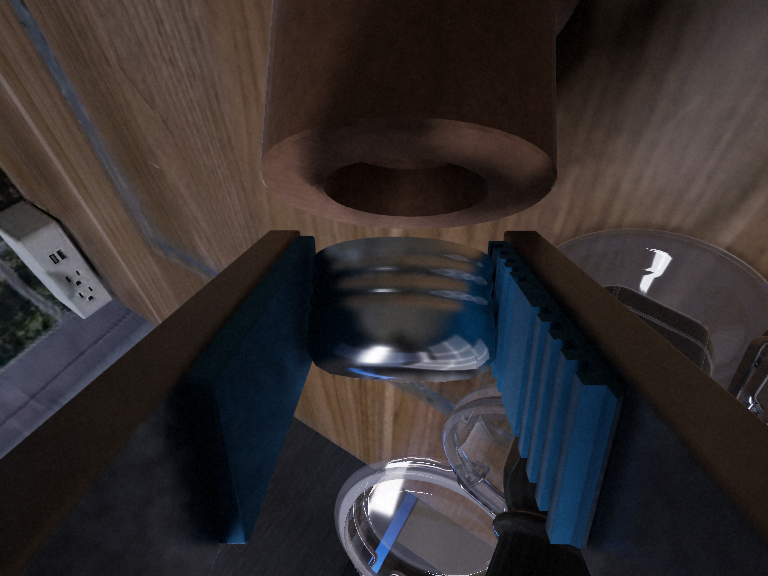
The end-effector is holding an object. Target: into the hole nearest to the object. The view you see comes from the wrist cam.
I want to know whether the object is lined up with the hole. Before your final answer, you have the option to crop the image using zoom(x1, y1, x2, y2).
zoom(170, 40, 590, 460)
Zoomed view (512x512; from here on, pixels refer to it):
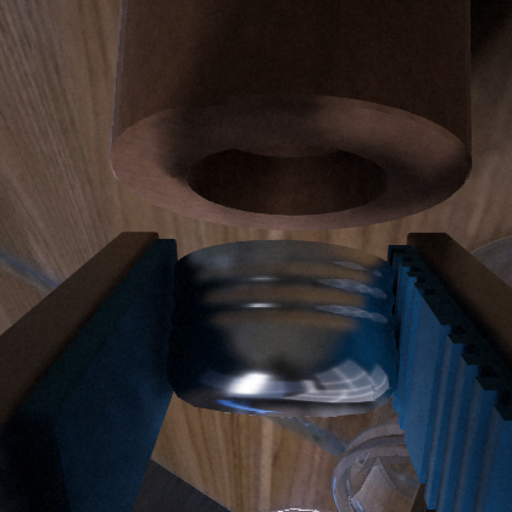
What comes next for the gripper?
Swing the object's back end 6 degrees farther from the camera, pivoting on its leading end. Shift the object 9.1 mm farther from the camera. Then slide it straight in.
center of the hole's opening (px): (286, 186)
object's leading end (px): (283, 277)
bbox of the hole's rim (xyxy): [186, 143, 389, 215]
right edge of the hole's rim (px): (387, 188)
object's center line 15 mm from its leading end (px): (280, 374)
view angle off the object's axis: 74 degrees
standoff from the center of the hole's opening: 17.9 mm
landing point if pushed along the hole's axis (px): (287, 166)
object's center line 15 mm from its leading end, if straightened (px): (280, 375)
